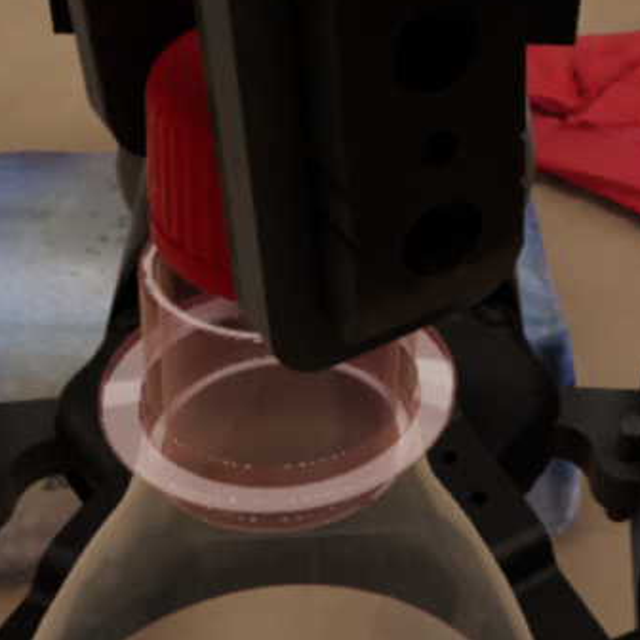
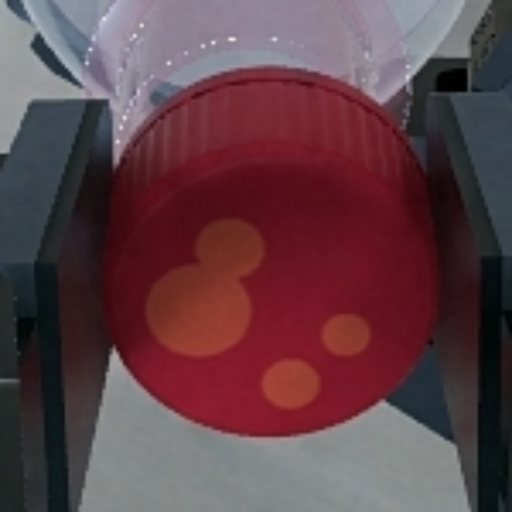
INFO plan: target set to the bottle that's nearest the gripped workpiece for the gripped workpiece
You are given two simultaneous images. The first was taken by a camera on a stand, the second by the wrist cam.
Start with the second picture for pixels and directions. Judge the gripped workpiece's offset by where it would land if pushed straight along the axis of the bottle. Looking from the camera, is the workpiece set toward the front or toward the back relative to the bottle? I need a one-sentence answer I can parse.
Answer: It is set toward the back.
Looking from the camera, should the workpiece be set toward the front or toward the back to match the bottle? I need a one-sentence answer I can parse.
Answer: It should be set toward the front.
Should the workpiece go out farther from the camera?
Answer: No
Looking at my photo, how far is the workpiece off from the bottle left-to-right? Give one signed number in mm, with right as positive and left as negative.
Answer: +2 mm
